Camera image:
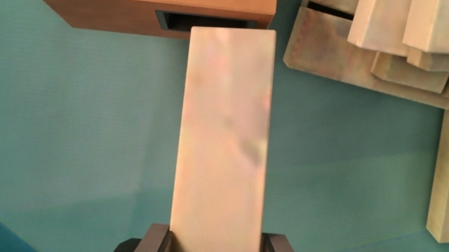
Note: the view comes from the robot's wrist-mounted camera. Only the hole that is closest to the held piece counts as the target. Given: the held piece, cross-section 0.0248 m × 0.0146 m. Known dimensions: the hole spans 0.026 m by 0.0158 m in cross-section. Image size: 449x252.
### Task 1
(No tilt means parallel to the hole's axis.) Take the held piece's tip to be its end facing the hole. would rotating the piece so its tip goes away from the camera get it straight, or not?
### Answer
no
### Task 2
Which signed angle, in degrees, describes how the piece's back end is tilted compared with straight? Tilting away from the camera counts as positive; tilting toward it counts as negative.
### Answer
-5°
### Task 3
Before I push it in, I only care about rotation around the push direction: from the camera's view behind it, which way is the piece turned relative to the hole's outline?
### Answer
Counterclockwise
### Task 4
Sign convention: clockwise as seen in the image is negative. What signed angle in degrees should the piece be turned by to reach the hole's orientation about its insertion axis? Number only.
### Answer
-9
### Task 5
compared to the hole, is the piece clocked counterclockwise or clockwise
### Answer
counterclockwise
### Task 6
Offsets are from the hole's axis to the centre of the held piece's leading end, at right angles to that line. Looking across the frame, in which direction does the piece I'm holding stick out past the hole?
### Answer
To the right.
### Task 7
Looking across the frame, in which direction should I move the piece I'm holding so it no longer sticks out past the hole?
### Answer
To the left.
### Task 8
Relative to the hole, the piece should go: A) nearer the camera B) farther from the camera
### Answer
B
